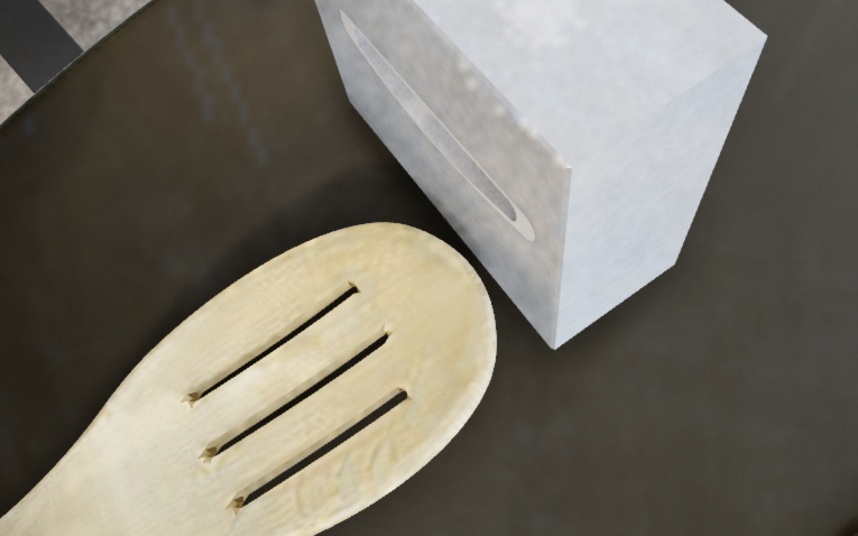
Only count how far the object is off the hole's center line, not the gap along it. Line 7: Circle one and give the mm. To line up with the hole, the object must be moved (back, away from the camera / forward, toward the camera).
Forward, toward the camera, 4.9 mm
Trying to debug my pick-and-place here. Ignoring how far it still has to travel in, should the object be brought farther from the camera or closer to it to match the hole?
Closer
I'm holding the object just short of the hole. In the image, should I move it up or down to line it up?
up
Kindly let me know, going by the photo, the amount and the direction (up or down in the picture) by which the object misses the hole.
Down, 31.2 mm
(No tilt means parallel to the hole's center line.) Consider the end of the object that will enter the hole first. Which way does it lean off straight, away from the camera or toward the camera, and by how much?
Toward the camera, 7°
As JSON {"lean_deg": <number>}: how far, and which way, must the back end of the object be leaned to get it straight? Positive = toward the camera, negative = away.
{"lean_deg": 7}
